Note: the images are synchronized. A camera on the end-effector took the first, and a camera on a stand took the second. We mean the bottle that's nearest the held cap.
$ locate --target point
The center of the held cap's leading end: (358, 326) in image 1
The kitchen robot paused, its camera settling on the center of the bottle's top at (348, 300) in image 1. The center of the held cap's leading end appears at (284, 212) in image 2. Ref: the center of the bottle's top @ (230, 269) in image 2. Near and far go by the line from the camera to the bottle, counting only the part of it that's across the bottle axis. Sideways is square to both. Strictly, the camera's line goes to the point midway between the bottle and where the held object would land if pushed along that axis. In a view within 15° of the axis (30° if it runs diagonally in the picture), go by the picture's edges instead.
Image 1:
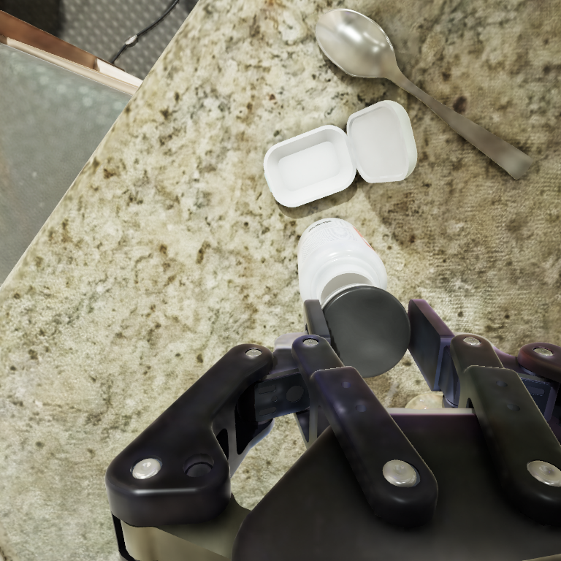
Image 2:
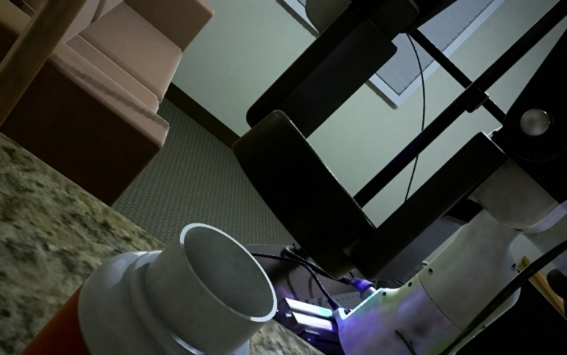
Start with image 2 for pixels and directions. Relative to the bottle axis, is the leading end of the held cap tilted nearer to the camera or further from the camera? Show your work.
Leading end at (284, 212)
10 mm back along its center line: (318, 185)
If it were straight, that would be at (313, 182)
The difference has a component of 2.4 px further from the camera
At about 1.09 px/mm, that's 2.4 / 1.09 = 2.2 mm
Its back end leans asin(2.2 / 10) = 13° that way, so its leading end points nearer to the camera
Final answer: Nearer
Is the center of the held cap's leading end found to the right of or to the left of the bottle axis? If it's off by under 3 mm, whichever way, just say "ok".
ok
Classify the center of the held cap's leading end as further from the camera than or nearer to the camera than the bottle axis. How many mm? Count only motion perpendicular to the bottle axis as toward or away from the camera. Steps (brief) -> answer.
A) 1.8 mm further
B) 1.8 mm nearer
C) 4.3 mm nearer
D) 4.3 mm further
Image 2: leading end at (284, 212), bottle at (230, 269)
Image 1: leading end at (358, 326), bottle at (348, 300)
Let g be the gap along the axis, d the offset away from image 2's camera, and s the offset to the right in image 2
s ≈ -0.5 mm
In image 2 it looks 18.3 mm out along the axis: 0.89 g + 0.45 d = 18.3
In image 1 it looks 12.8 mm out along the axis: 0.39 g - 0.92 d - 0.06 s = 12.8
Solving: g = 22.7 mm, d = -4.3 mm
Final answer: C
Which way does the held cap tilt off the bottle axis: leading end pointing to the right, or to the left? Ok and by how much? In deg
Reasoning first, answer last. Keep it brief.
Leading end at (284, 212)
10 mm back along its center line: (318, 185)
If it were straight, that would be at (313, 182)
The difference has a component of 5.0 px to the right
At about 4.33 px/mm, that's 5.0 / 4.33 = 1.2 mm
Its back end leans asin(1.2 / 10) = 7° that way, so its leading end points to the left
Final answer: Left, 7 degrees
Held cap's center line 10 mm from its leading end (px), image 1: (362, 330)
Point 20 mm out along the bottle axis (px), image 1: (354, 316)
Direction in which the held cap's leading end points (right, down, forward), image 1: [0.02, -0.08, 1.00]
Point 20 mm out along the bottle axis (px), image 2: (283, 216)
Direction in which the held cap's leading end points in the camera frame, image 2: [-0.78, 0.62, 0.07]
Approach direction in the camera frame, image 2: [-0.67, 0.69, 0.28]
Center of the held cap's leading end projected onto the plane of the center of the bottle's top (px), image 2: (223, 273)
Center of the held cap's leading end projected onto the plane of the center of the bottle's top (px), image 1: (351, 307)
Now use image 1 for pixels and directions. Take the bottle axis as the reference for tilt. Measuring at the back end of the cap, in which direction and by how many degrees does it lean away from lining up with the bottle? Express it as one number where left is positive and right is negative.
-6°
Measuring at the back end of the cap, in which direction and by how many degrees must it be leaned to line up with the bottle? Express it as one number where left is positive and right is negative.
+6°
